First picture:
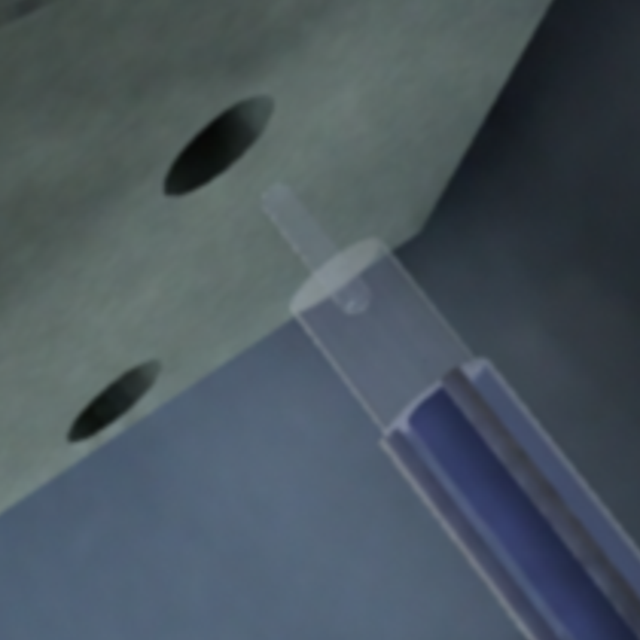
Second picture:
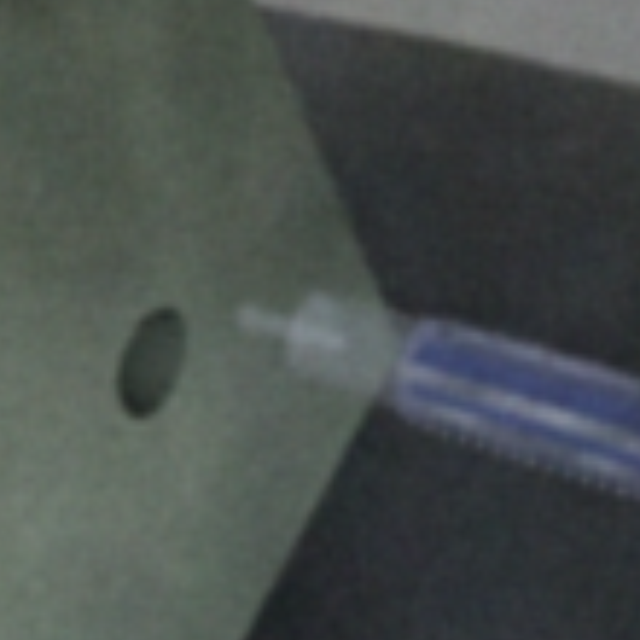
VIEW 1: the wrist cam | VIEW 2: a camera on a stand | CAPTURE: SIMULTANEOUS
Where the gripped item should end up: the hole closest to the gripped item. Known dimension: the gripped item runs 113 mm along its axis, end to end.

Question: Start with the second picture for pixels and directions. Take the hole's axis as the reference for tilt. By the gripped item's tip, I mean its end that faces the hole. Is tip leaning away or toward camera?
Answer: away
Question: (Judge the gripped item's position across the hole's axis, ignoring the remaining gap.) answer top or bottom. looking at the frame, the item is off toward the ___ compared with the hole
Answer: top
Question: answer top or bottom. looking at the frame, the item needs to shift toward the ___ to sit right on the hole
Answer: bottom
